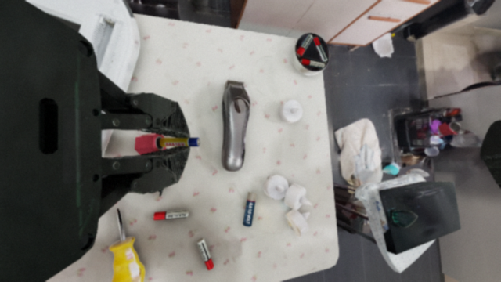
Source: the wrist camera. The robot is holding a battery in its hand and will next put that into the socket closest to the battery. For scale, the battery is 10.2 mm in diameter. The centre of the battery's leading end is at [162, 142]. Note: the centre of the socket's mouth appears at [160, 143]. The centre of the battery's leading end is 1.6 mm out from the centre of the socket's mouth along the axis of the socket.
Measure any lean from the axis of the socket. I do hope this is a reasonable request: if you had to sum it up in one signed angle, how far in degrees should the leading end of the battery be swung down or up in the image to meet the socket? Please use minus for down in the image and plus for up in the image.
-6°

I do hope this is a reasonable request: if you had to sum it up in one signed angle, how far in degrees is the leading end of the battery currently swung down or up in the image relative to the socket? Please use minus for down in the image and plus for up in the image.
+6°

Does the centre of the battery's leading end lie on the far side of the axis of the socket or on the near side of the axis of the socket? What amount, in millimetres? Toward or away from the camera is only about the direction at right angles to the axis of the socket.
1.6 mm to the far side
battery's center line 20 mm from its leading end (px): [178, 142]
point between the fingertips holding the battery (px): [184, 142]
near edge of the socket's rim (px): [156, 143]
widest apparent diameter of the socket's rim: 12 px
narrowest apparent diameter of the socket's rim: 7 px
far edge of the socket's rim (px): [163, 142]
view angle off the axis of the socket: 55°
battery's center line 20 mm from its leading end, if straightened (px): [178, 140]
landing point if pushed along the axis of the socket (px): [160, 142]
